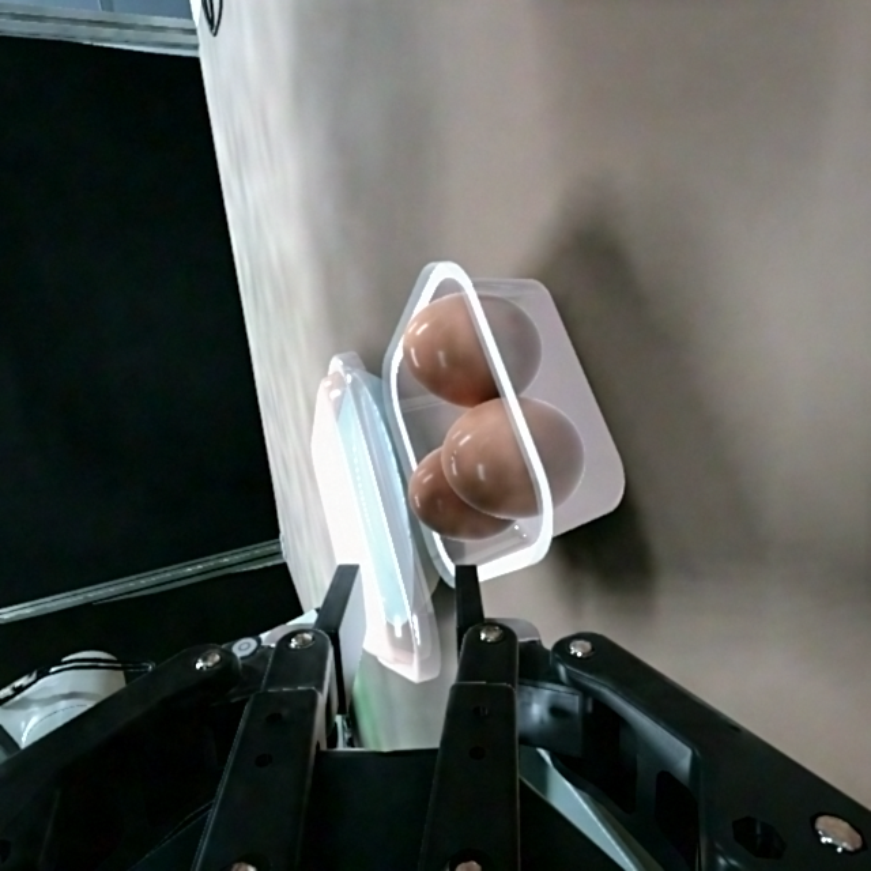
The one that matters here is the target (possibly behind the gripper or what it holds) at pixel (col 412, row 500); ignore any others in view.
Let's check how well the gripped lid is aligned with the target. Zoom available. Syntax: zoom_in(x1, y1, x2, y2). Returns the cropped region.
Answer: zoom_in(80, 240, 590, 750)
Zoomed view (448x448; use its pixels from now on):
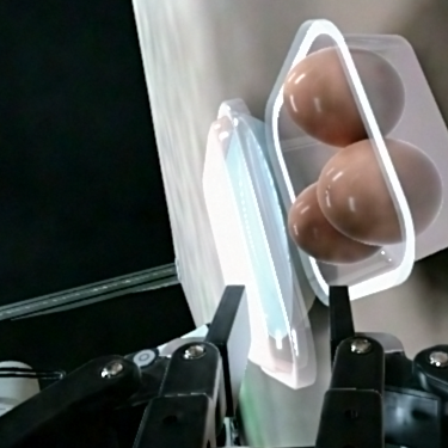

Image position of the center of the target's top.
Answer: [291, 228]

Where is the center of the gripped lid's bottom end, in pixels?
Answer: [258, 246]

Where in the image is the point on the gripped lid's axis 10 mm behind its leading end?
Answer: [234, 252]

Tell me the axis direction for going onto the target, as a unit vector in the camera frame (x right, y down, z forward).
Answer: [0.91, -0.19, 0.38]

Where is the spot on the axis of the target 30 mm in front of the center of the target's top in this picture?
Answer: [223, 245]

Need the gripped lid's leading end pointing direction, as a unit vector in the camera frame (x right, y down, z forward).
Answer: [0.93, -0.20, 0.32]

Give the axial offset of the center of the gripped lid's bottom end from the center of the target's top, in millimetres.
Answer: 16.7

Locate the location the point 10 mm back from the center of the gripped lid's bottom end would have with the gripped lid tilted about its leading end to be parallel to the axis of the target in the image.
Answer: [234, 252]

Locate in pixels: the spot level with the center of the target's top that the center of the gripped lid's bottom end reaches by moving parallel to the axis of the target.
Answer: [295, 236]

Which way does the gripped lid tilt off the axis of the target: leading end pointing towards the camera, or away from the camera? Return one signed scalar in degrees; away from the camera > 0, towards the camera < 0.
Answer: -3.7

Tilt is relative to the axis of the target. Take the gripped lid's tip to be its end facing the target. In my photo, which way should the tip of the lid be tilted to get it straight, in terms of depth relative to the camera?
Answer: Away from the camera

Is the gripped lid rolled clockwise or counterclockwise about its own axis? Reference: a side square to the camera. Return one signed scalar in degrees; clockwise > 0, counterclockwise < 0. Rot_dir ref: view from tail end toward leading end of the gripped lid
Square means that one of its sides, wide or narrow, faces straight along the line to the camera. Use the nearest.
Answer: -6.7
